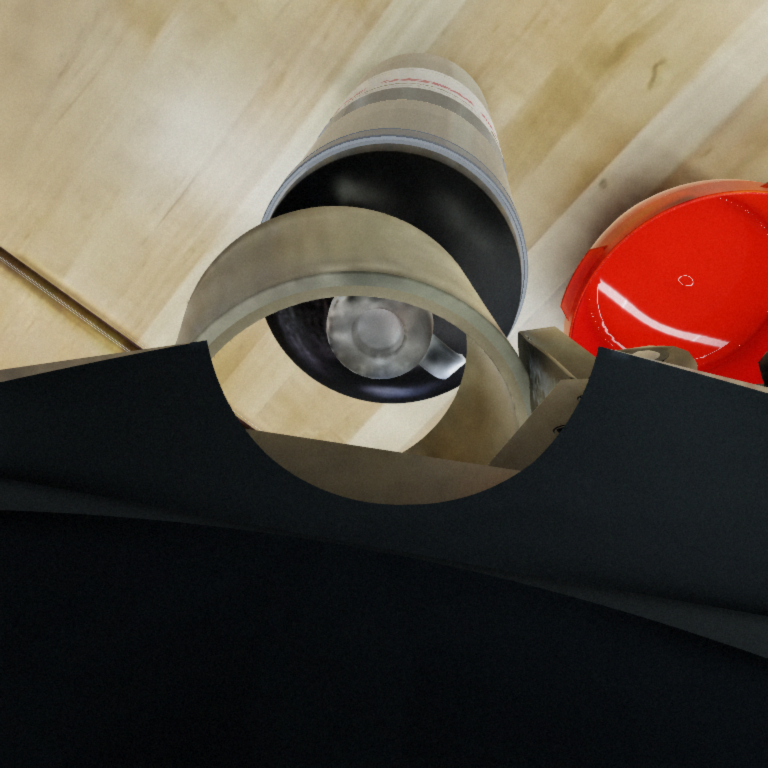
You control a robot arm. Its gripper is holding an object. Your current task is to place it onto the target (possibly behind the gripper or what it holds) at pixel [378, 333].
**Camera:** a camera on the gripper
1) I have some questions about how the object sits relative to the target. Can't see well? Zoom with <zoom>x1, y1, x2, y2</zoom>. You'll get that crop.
<zoom>180, 60, 610, 490</zoom>
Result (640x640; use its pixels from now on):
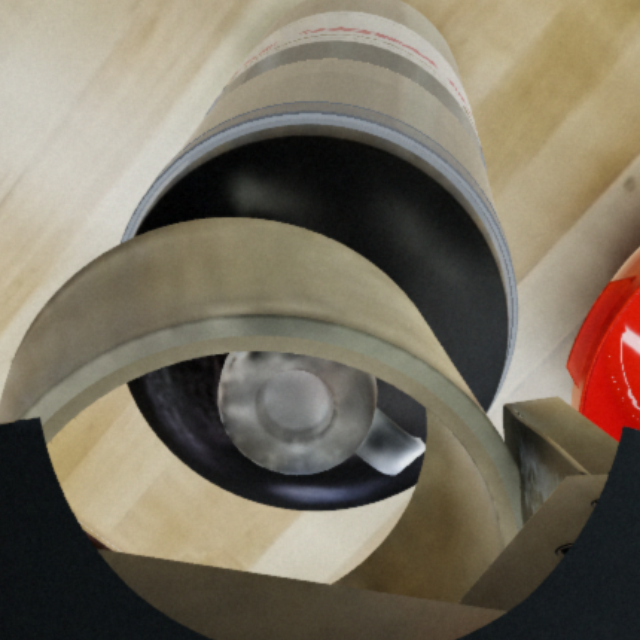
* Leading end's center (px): (231, 439)
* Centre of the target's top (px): (295, 407)
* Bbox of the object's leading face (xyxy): [0, 217, 453, 632]
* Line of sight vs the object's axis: 22°
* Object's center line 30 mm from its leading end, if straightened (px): (200, 539)
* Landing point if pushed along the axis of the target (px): (239, 410)
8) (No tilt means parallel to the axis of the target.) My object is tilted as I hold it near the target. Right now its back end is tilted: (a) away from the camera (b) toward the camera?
b
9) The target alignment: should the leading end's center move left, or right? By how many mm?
Right, 7.9 mm
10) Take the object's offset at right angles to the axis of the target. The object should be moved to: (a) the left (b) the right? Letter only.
b
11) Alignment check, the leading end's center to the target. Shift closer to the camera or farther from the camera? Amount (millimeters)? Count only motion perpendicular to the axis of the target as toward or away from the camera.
Closer, 2.7 mm
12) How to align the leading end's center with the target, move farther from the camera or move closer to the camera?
Closer
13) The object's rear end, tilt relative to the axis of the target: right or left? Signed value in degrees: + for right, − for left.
10
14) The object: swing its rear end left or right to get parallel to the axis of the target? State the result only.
Left
